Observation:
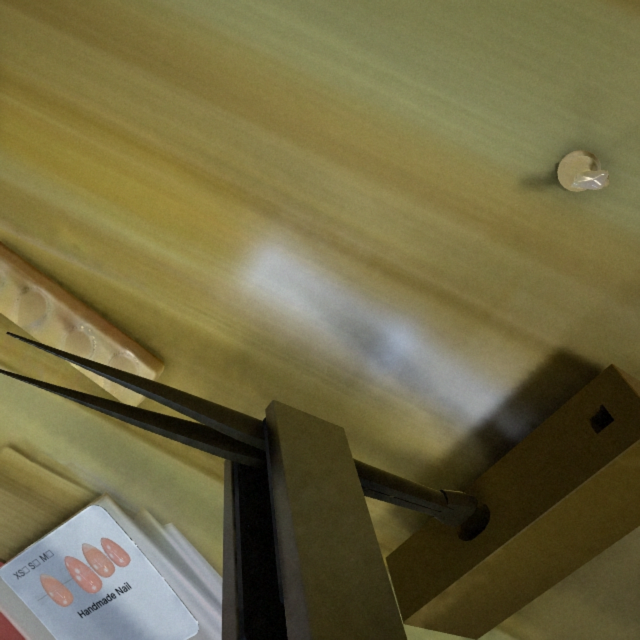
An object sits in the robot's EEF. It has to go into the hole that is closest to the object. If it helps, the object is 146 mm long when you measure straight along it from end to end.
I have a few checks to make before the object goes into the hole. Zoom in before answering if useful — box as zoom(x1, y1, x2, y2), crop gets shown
zoom(330, 440, 520, 630)
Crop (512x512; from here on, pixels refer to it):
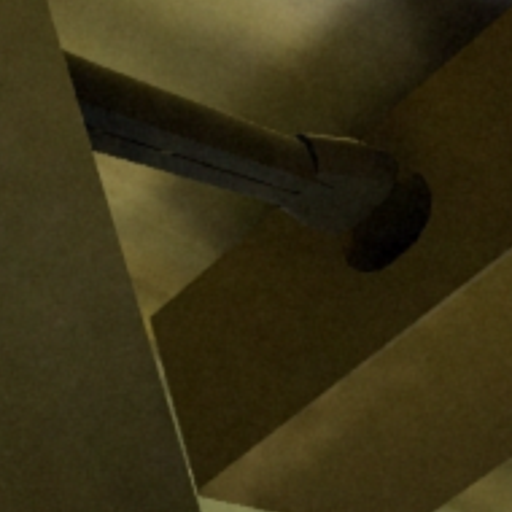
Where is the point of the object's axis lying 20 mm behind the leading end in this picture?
(247, 154)
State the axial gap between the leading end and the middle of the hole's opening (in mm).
1.4
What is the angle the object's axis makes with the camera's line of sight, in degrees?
44
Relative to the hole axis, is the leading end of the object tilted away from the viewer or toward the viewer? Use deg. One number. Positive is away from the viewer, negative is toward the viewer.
-1
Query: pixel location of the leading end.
(367, 196)
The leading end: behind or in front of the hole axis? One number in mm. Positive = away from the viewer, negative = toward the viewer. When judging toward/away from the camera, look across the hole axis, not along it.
2.5
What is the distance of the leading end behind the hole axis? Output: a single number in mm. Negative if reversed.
2.5
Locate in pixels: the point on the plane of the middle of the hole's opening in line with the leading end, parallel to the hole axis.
(375, 199)
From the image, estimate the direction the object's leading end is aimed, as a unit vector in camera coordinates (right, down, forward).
[0.81, 0.39, 0.45]
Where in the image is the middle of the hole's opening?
(386, 222)
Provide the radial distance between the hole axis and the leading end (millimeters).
3.3
